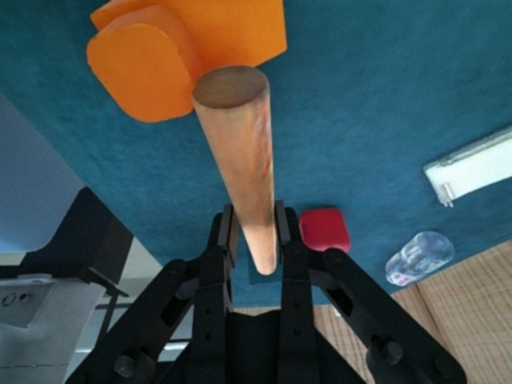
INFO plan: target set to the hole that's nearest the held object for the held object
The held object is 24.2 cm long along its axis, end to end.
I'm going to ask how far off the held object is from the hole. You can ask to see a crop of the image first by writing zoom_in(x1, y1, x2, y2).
zoom_in(220, 210, 320, 310)
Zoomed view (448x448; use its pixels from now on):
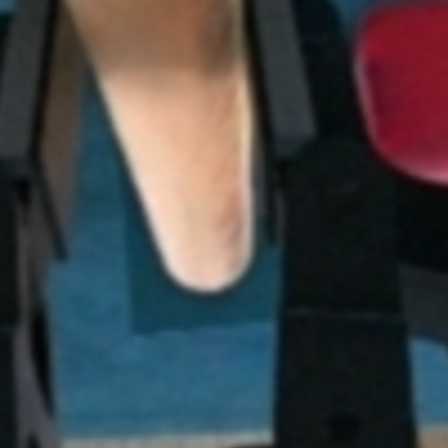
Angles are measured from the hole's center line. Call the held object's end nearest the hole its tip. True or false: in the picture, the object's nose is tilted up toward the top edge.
False
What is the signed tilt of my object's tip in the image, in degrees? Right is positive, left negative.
2°
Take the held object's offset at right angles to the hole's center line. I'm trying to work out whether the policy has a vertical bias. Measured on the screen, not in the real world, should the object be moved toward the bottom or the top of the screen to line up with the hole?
Top
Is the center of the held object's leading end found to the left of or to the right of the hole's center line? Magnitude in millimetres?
Right, 0.8 mm
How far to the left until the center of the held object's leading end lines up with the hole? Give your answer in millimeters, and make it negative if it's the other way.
+0.8
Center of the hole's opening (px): (204, 236)
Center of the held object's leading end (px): (206, 243)
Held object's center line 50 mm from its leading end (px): (196, 192)
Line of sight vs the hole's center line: 4°
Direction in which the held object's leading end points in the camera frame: [0.09, 0.52, 0.85]
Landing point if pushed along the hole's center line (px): (207, 246)
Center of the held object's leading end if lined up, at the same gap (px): (203, 231)
